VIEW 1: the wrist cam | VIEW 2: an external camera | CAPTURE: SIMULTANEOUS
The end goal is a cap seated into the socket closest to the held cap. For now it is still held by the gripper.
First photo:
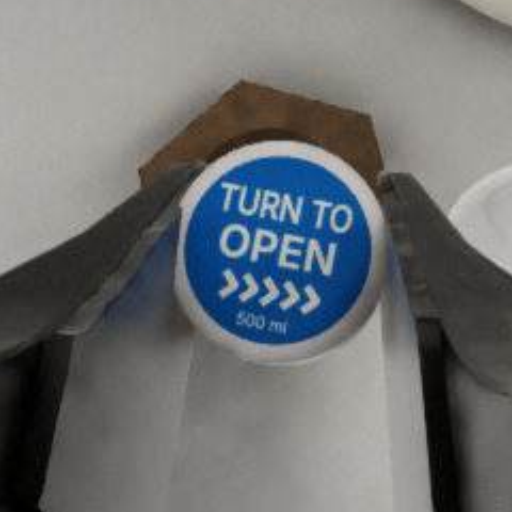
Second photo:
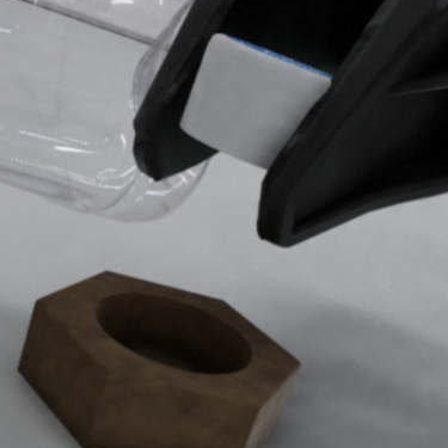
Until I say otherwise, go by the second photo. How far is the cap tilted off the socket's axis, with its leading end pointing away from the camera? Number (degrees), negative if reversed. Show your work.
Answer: Leading end at [251, 152]
10 mm back along its center line: [270, 102]
If it were straight, that would be at [269, 102]
The difference has a component of 0.3 px farther from the camera
At about 0.7 px/mm, that's 0.3 / 0.7 = 0.4 mm
Its top leans asin(0.4 / 10) = 2° that way, so its leading end points closer to the camera
Answer: -2
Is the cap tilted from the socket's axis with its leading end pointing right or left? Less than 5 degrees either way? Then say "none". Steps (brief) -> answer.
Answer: Leading end at [251, 152]
10 mm back along its center line: [270, 102]
If it were straight, that would be at [269, 102]
The difference has a component of 1.6 px right
At about 5.24 px/mm, that's 1.6 / 5.24 = 0.3 mm
Its top leans asin(0.3 / 10) = 2° that way, so its leading end points left
Answer: none
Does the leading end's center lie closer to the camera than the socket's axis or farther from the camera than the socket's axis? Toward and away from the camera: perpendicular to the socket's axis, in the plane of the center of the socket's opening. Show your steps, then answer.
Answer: The second photo: leading end at [251, 152], socket at [174, 331]
The first photo: leading end at [286, 261], socket at [269, 207]
Let g be the gap along the axis, d the offset away from the second photo's camera, and s the offset to the right in the second photo
s ≈ 2.9 mm
In the second photo it looks 37.9 mm out along the axis: 0.92 g + 0.39 d = 37.9
In the first photo it looks -8.5 mm out along the axis: 0.22 g - 0.97 d - 0.14 s = -8.5
Solving: g = 34.4 mm, d = 16.1 mm
Answer: Farther
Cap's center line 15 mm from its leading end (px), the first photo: [279, 250]
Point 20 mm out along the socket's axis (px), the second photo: [206, 236]
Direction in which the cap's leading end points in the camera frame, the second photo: [-0.35, 0.88, 0.33]
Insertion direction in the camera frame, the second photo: [-0.31, 0.87, 0.38]
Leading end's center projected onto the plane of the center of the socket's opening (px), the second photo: [198, 307]
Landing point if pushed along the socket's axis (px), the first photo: [298, 289]
